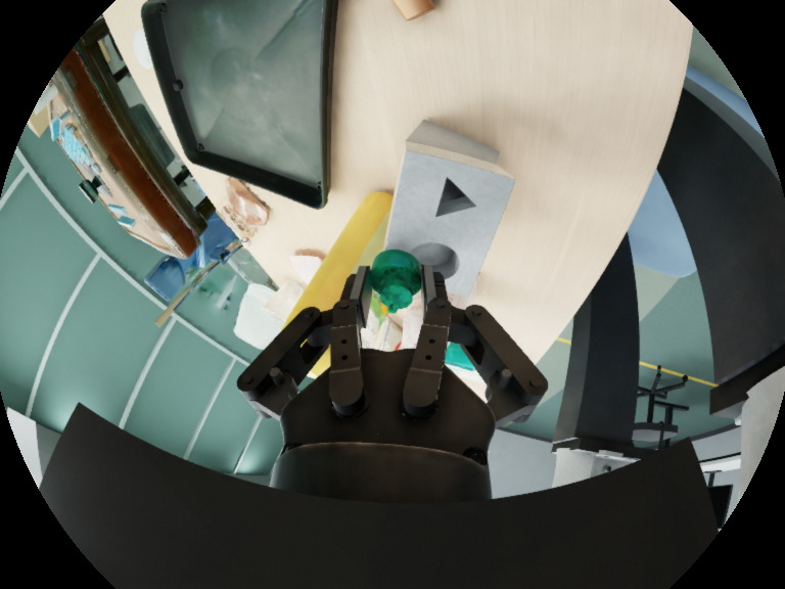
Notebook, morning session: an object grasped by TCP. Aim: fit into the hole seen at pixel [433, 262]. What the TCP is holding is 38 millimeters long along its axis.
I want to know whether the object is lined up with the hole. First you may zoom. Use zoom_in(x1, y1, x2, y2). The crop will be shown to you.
zoom_in(290, 170, 490, 370)
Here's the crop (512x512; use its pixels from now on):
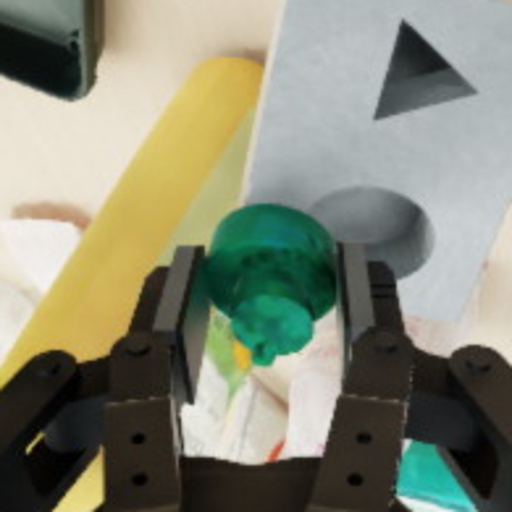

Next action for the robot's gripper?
Tilt the object's rear end 4° further from the camera, pivoting on its leading end. Move the object 27.0 mm to the right and 3.5 mm further from the camera. Then push it straight in.

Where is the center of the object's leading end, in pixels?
[273, 251]

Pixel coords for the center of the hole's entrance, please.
[368, 237]

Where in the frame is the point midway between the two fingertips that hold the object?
[270, 287]

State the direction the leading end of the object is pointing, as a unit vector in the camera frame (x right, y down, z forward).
[0.02, -0.57, 0.82]

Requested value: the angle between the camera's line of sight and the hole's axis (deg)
33

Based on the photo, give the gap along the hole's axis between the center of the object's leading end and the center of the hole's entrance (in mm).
8.8

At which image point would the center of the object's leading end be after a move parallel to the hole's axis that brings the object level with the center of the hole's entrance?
[274, 234]
